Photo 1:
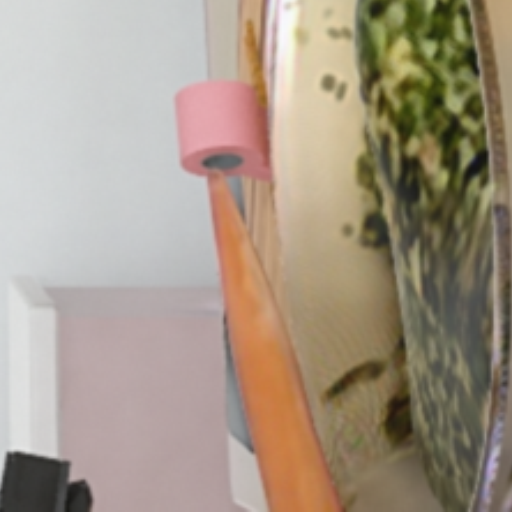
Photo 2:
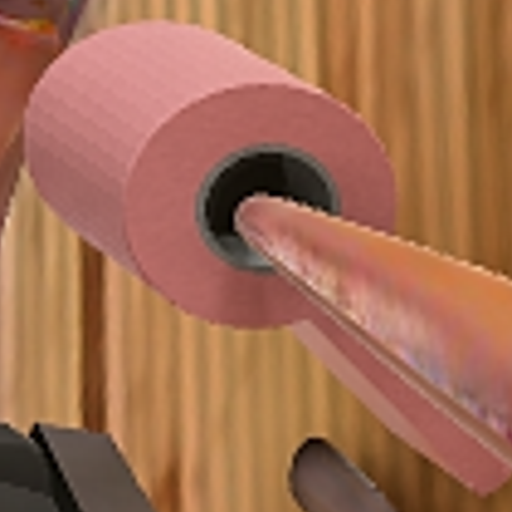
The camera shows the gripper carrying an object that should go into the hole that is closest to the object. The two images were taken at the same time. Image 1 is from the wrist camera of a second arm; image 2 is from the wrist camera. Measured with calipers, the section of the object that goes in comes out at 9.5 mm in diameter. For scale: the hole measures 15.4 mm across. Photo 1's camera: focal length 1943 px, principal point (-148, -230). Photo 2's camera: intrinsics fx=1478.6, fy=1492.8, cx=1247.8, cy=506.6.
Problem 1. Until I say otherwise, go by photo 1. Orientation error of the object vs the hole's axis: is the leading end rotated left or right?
Left
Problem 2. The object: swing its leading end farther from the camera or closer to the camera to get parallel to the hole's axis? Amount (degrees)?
Farther, 3°
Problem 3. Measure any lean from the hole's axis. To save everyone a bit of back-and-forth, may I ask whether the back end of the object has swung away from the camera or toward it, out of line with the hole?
Away
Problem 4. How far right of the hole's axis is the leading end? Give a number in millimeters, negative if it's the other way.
-4
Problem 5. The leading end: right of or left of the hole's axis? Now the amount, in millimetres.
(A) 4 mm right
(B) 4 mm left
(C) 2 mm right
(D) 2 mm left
B
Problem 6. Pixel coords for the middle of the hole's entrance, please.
(222, 161)
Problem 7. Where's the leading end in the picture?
(213, 169)
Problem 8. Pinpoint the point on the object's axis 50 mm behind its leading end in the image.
(245, 290)
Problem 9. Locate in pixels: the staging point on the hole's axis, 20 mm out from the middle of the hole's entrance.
(227, 209)
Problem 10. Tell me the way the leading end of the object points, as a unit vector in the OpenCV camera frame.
[-0.15, -0.83, 0.53]
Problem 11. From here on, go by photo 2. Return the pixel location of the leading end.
(250, 212)
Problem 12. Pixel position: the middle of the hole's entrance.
(270, 209)
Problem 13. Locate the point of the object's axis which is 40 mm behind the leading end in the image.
(465, 337)
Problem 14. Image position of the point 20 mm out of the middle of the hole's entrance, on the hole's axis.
(350, 261)
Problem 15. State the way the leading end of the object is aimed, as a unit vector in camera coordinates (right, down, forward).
[-0.85, -0.43, 0.30]
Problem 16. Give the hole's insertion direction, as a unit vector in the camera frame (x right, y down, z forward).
[-0.80, -0.41, 0.44]
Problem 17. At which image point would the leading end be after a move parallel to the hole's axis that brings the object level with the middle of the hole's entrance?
(238, 204)
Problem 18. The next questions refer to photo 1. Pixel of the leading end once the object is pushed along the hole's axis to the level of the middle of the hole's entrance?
(212, 162)
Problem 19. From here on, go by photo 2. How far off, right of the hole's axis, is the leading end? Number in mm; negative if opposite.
-3
